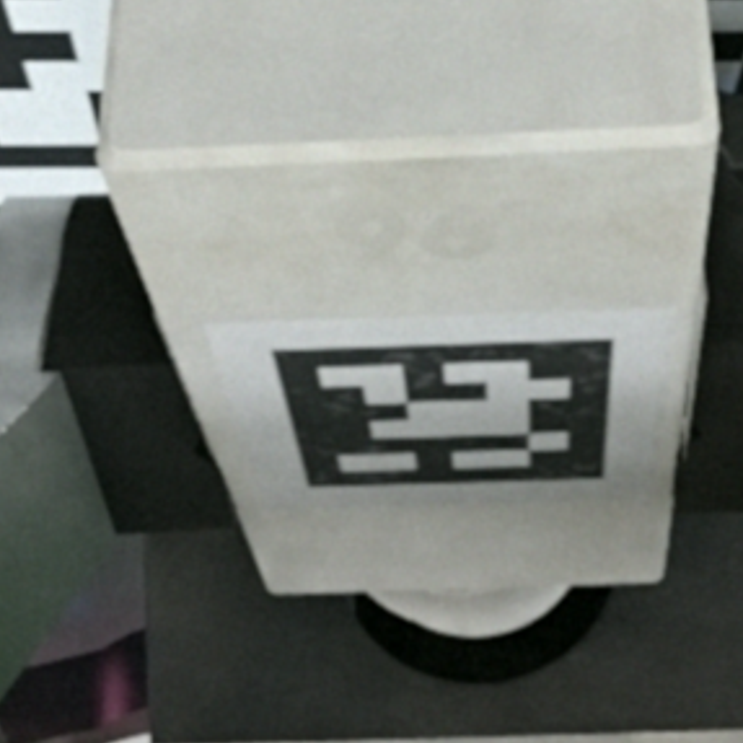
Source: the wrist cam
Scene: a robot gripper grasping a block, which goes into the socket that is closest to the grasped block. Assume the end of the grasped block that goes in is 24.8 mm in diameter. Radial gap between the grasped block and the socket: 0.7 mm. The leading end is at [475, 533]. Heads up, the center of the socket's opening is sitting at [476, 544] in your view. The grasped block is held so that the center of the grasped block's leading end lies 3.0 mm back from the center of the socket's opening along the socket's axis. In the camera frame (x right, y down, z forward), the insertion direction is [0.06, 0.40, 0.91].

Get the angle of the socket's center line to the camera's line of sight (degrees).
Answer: 18
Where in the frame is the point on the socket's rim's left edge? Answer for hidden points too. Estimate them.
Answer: [336, 559]
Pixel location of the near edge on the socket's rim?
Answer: [491, 683]
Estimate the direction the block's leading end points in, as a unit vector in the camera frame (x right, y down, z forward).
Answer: [0.07, 0.47, 0.88]
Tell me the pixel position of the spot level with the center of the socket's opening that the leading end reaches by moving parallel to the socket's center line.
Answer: [476, 543]
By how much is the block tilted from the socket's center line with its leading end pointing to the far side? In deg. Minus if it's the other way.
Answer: -5
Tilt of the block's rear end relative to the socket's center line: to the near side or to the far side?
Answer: Far side
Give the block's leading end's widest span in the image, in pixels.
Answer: 219
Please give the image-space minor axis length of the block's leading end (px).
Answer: 202
